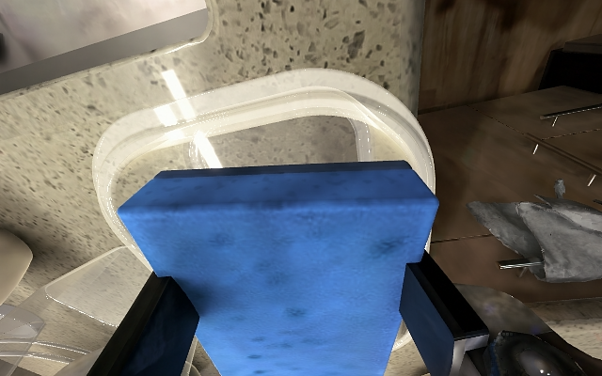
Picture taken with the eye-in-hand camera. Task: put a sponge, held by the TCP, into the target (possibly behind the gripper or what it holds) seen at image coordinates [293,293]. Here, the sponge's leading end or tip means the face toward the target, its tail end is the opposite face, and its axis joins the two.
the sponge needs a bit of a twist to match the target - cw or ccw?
ccw
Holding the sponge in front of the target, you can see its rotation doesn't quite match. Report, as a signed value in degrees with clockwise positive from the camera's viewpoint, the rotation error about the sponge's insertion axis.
+10 degrees
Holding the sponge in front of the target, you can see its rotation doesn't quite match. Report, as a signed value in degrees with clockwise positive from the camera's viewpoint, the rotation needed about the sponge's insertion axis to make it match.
-10 degrees
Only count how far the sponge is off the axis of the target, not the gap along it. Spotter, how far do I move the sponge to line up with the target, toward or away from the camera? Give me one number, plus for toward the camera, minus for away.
-25 mm
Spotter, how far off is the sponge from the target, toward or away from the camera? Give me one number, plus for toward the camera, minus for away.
+25 mm
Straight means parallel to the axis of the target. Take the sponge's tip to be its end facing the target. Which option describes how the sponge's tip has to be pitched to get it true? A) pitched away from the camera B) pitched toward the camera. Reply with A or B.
B
